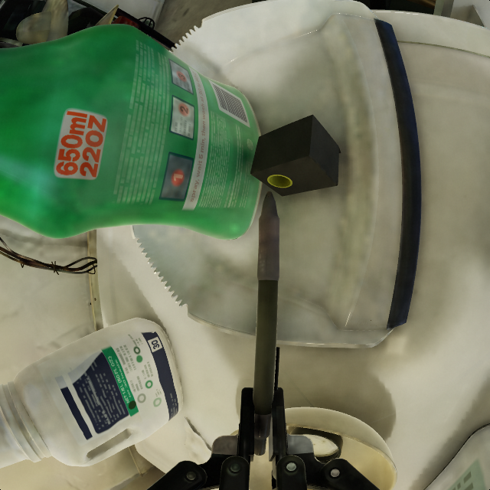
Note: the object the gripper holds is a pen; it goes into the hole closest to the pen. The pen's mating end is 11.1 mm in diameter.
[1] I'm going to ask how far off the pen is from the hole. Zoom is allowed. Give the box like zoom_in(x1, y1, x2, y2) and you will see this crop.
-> zoom_in(200, 140, 320, 260)
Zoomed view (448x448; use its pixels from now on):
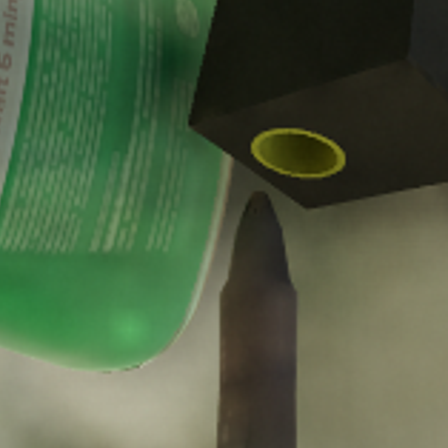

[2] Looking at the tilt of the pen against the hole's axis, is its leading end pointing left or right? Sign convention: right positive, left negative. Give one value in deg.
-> -9

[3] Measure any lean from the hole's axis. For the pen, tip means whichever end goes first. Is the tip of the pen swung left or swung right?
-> It's swung left.

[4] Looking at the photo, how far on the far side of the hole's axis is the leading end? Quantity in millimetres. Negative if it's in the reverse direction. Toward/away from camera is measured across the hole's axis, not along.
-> -1.2

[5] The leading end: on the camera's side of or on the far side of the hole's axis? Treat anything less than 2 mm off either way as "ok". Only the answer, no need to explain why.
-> ok
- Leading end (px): (259, 195)
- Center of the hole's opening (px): (298, 154)
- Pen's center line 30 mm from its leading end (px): (257, 392)
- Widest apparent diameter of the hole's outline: 81 px
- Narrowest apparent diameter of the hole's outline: 40 px
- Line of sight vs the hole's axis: 60°
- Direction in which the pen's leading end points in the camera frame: [0.04, -0.97, 0.25]
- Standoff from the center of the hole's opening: 8.7 mm
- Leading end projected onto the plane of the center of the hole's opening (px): (268, 144)
